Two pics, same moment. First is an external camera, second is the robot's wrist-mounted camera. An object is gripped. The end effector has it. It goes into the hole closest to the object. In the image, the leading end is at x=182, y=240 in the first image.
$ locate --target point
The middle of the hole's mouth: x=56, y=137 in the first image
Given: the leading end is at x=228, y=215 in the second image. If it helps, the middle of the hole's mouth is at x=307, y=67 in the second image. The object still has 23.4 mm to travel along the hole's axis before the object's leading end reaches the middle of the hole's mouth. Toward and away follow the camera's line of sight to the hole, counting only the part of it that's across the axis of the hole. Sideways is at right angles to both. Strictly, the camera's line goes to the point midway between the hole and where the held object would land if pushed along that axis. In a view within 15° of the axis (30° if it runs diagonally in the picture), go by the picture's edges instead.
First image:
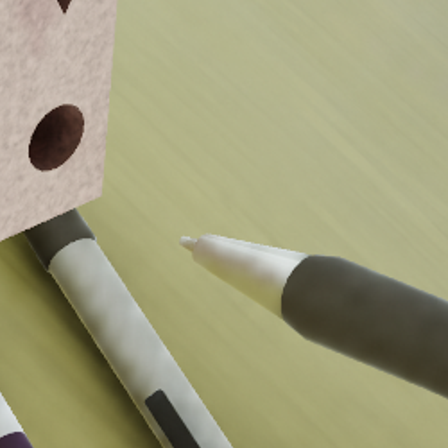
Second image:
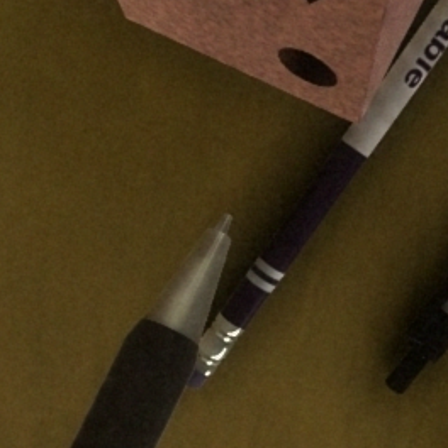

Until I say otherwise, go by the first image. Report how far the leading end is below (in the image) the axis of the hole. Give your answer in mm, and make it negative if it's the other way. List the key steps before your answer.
Leading end at x=182, y=240, hole at x=56, y=137
Gap along the axis ≈ 23.4 mm
Pushed straight in, it lands at x=52, y=157
Its miss has a component of 18.4 px down in the image
Scale that way ≈ 7.94 px/mm
Offset = 18.4 / 7.94 = 2.3 mm
Answer: 2.3

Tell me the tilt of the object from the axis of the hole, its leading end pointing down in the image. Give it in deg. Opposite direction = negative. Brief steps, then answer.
Leading end at x=182, y=240
30 mm back along its center line: x=388, y=324
If it were straight, that would be at x=374, y=363
The difference has a component of 41.2 px up in the image
At about 9.11 px/mm, that's 41.2 / 9.11 = 4.5 mm
Its tail end leans asin(4.5 / 30) = 9° that way, so its leading end points down in the image
Answer: 9

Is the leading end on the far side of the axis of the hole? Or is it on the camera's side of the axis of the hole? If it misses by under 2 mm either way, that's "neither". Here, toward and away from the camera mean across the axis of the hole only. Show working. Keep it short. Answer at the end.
The first image: leading end at x=182, y=240, hole at x=56, y=137
The second image: leading end at x=228, y=215, hole at x=307, y=67
Let g be the gap along the axis, d the offset away from the first image's camera, and s the offset downward in the first image
s ≈ 2.3 mm
In the first image it looks 19.3 mm out along the axis: 0.79 g + 0.62 d = 19.3
In the second image it looks 0.0 mm across the axis (right is positive): 0.86 d - 0.52 s = 0.0
Solving: g = 23.3 mm, d = 1.4 mm
Answer: neither
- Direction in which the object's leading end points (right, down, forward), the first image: [-0.65, -0.29, 0.70]
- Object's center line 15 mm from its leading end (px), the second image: x=182, y=309
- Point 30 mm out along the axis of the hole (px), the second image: x=207, y=254
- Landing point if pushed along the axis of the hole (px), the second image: x=303, y=74
